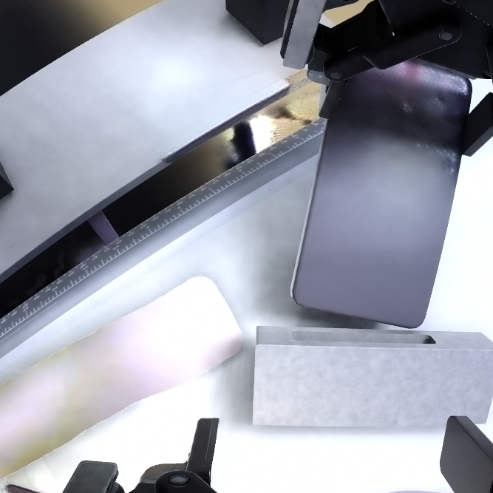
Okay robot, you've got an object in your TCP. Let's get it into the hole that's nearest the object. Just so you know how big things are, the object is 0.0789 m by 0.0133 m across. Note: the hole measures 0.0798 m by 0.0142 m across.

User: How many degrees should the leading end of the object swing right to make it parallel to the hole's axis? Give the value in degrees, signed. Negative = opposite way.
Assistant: 8

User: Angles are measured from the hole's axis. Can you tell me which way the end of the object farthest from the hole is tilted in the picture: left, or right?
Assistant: Right

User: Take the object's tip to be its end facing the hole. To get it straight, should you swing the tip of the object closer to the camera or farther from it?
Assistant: farther

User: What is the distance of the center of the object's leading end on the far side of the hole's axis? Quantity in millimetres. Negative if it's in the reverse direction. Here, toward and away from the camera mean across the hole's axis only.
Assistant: 13.6

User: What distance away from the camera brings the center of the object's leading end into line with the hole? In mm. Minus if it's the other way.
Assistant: -13.6

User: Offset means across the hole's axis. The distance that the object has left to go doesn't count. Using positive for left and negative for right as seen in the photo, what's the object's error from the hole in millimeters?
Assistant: +6.4 mm

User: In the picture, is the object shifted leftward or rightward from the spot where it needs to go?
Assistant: It's shifted leftward.

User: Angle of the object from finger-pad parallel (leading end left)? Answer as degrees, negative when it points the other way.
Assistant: 1
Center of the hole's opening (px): (365, 337)
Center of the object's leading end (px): (356, 316)
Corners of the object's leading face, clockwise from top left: (293, 302), (409, 325), (417, 331), (295, 306)
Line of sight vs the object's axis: 80°
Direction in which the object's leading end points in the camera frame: [-0.19, 0.96, 0.22]
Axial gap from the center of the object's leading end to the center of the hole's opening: 6.8 mm
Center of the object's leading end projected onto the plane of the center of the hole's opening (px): (354, 328)
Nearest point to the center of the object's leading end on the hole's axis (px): (366, 325)
